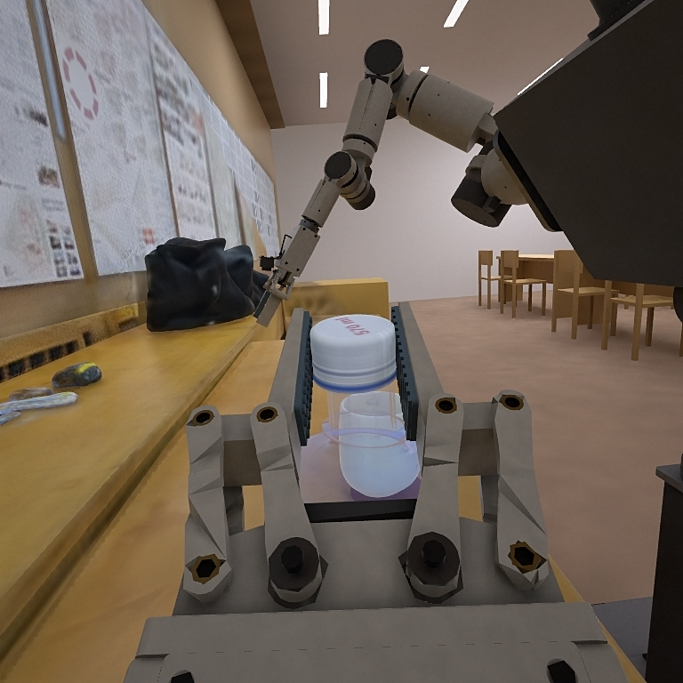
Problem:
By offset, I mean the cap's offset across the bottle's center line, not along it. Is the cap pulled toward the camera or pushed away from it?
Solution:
pushed
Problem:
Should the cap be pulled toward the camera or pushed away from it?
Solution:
pulled
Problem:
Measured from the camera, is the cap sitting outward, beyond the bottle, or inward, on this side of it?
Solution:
Outward
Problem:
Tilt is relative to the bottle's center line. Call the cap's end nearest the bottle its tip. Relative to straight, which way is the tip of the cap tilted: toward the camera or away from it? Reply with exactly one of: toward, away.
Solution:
away
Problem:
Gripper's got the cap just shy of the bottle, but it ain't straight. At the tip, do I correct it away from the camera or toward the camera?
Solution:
Toward
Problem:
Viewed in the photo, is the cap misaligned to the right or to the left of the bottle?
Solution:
Left
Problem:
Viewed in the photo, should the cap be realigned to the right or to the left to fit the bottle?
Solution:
Right
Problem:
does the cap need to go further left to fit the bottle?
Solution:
no
